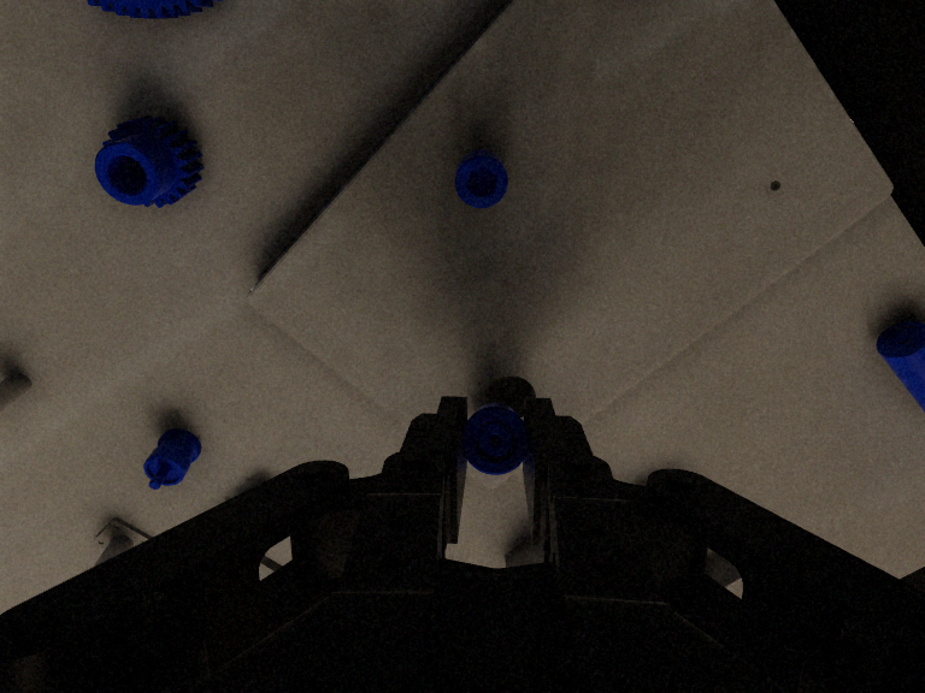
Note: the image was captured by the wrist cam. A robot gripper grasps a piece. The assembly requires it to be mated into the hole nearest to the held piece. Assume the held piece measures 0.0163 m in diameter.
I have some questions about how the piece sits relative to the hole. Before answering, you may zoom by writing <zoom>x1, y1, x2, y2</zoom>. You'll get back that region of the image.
<zoom>310, 270, 680, 640</zoom>
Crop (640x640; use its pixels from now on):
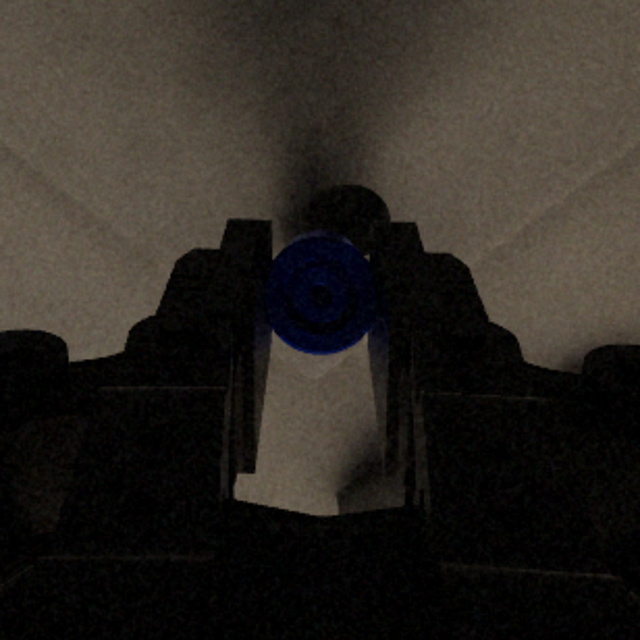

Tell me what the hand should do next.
Swing the piece's back end 33° away from the camera, pivoting on its leading end. Shift the piece 5.4 mm right and 7.2 mm towards the camera. Then guide it straight in.

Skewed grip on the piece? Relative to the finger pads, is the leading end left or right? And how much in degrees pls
0°

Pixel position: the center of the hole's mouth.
x=344, y=223

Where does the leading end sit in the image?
x=320, y=273

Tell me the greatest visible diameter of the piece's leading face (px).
89

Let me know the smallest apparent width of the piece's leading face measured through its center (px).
87

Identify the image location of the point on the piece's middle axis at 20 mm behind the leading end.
x=320, y=281

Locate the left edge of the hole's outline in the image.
x=299, y=227

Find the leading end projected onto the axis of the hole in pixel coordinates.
x=346, y=239

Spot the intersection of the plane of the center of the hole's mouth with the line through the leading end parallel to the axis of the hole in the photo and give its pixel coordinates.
x=319, y=257
